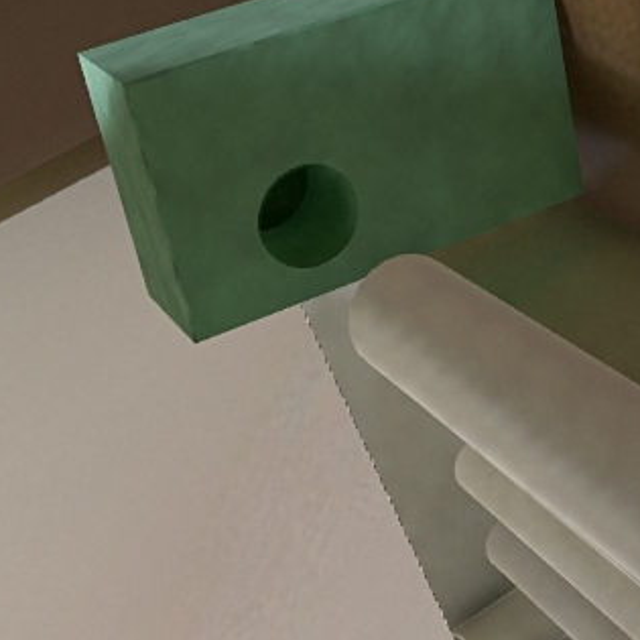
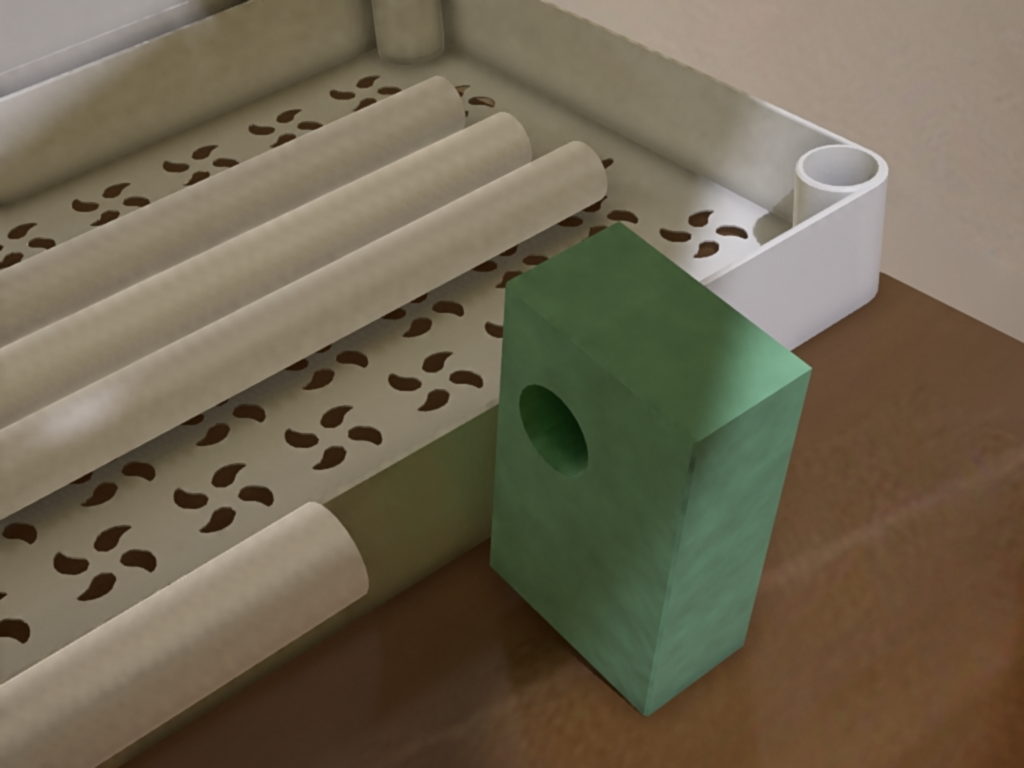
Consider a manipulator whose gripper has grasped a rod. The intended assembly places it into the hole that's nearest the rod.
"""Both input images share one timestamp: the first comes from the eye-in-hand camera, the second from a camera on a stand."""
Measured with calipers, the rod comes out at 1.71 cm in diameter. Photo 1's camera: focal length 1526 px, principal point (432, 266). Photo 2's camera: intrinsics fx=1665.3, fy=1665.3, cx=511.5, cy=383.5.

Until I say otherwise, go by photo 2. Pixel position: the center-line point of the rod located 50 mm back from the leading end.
(55, 721)
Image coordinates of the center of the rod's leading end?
(335, 549)
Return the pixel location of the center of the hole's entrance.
(553, 431)
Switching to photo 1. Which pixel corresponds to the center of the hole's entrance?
(309, 216)
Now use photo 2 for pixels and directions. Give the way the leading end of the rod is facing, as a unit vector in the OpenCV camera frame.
[0.76, -0.45, 0.47]
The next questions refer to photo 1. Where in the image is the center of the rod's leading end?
(404, 312)
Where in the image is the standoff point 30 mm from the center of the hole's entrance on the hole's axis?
(385, 270)
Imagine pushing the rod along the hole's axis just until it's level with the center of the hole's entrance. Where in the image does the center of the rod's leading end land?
(278, 220)
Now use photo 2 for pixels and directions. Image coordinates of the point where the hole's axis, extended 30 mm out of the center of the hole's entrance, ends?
(417, 513)
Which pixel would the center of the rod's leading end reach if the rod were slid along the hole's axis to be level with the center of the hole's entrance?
(559, 414)
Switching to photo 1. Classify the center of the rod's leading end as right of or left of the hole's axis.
left
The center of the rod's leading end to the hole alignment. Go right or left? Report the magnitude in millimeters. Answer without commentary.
right, 5.4 mm
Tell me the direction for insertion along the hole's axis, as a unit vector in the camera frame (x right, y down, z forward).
[-0.45, -0.30, 0.84]
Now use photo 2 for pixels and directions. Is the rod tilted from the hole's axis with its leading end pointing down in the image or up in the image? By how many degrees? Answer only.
up, 1°
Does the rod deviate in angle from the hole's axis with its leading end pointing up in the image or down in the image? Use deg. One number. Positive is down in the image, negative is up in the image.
-1
